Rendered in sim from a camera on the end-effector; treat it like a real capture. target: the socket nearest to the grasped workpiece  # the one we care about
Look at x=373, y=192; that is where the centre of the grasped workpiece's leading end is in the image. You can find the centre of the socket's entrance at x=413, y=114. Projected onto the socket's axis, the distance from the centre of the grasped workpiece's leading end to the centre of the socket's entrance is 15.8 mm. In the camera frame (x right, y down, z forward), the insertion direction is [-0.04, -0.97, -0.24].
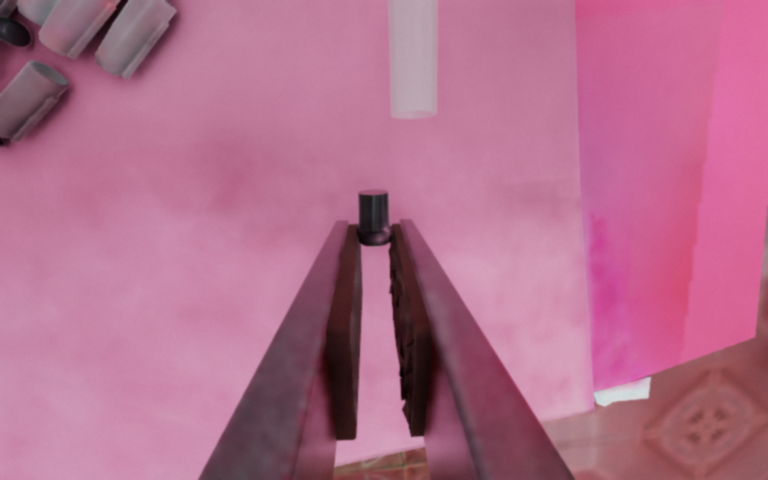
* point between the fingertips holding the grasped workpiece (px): x=374, y=259
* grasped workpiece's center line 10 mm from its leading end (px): x=374, y=233
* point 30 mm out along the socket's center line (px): x=415, y=252
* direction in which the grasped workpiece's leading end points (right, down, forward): [-0.02, -0.94, -0.34]
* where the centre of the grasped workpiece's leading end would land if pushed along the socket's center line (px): x=369, y=117
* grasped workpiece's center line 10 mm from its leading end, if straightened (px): x=375, y=235

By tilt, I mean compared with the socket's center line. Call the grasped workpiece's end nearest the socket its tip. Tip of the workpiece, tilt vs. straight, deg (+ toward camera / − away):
6°

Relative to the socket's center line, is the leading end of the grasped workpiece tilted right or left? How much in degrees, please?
right, 1 degree

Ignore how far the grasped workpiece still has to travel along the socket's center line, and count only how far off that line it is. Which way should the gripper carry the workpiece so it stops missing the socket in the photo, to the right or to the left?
It should carry it to the right.

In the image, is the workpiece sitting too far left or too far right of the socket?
Left

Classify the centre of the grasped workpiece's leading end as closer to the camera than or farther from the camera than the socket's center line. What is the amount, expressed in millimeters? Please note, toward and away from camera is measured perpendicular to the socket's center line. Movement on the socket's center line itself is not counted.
farther, 1.1 mm

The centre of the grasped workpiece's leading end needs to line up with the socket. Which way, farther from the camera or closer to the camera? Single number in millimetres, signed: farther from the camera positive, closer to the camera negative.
-1.1
